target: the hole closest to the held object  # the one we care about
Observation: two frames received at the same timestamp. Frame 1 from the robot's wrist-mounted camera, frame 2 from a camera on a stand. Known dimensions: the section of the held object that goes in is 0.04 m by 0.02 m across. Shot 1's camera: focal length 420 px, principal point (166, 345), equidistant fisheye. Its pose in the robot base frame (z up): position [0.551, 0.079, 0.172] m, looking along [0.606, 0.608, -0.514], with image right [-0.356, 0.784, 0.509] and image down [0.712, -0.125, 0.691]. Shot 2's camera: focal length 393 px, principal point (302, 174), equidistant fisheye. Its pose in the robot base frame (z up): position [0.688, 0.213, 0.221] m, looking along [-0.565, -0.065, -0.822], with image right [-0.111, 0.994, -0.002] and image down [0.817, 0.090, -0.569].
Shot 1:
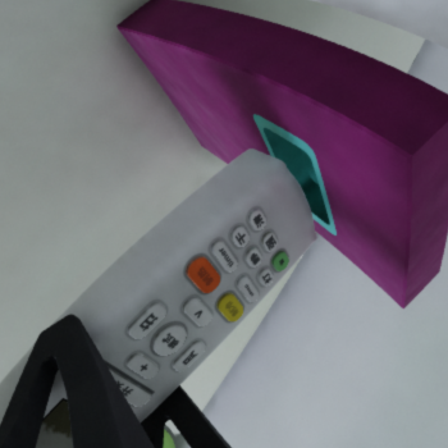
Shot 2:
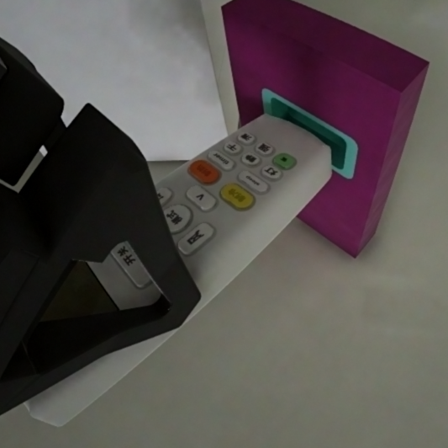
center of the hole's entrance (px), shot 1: (299, 178)
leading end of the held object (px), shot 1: (290, 189)
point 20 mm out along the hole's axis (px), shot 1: (258, 215)
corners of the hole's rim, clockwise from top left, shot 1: (260, 124), (309, 154), (331, 227), (291, 197)
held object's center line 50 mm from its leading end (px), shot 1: (187, 289)
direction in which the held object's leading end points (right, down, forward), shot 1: [0.71, -0.70, -0.10]
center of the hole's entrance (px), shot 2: (306, 133)
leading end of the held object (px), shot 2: (301, 141)
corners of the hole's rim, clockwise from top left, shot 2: (270, 95), (347, 140), (343, 172), (273, 127)
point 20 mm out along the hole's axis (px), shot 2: (277, 161)
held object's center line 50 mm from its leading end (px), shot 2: (214, 210)
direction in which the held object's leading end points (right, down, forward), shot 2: [0.67, -0.57, 0.48]
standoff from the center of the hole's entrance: 5 mm
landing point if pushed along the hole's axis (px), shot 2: (308, 134)
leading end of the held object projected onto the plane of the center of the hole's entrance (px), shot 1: (300, 180)

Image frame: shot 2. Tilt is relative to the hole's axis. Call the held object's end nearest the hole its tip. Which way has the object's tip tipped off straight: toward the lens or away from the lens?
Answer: Away from the lens, by 2°.

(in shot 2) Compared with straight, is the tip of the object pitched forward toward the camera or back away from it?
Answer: The tip is pitched back away from the camera.

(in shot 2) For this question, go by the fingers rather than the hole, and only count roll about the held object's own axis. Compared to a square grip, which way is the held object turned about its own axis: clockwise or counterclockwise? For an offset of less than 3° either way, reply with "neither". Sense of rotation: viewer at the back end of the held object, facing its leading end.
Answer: neither

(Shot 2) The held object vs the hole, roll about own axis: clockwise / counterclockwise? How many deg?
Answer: counterclockwise, 9°

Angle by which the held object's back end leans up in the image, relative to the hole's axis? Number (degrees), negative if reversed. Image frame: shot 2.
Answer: 5

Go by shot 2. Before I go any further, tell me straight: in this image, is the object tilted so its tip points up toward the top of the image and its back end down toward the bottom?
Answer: No
